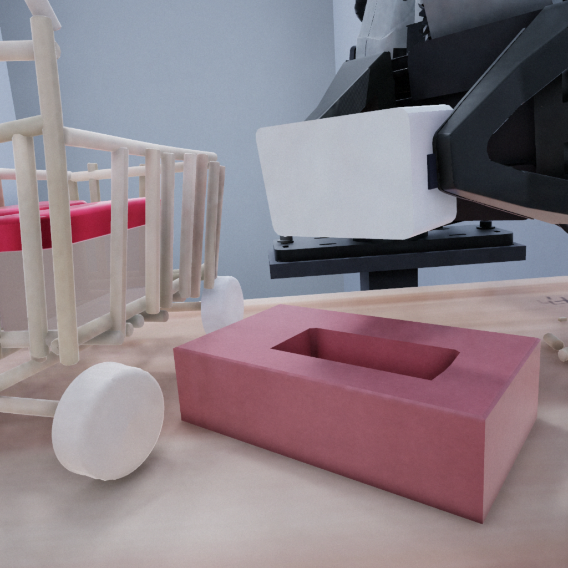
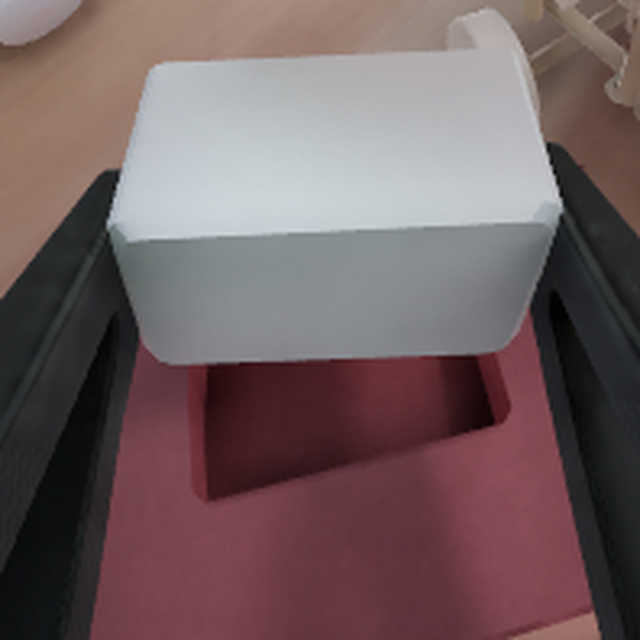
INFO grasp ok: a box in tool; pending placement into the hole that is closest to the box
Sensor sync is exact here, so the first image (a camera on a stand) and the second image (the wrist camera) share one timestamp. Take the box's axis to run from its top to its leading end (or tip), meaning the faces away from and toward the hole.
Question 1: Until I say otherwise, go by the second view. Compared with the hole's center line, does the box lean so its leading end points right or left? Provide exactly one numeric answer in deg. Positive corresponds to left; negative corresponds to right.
0
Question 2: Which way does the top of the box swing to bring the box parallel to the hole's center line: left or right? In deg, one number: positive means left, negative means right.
0
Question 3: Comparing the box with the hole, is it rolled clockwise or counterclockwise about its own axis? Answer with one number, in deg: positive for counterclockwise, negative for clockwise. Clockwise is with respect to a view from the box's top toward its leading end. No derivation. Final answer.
-9
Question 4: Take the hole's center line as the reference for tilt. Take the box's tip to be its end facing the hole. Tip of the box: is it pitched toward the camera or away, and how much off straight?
Toward, 4°
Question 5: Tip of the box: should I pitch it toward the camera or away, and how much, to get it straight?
Away, 4°
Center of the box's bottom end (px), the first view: [359, 231]
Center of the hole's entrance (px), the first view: [363, 349]
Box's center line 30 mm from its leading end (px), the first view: [351, 122]
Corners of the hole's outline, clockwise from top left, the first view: [270, 348], [311, 327], [464, 351], [434, 381]
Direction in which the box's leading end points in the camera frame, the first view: [0.11, 0.96, 0.26]
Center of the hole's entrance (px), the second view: [343, 369]
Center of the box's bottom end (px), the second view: [336, 270]
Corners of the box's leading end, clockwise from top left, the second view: [189, 200], [481, 186], [515, 356], [158, 373]
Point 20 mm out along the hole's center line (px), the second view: [338, 318]
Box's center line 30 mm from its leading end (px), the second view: [327, 138]
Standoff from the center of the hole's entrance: 35.6 mm
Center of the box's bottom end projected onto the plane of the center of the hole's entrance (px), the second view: [345, 370]
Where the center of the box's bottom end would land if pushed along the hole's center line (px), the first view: [362, 349]
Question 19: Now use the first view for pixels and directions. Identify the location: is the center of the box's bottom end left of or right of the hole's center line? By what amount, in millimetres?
Left, 0.1 mm
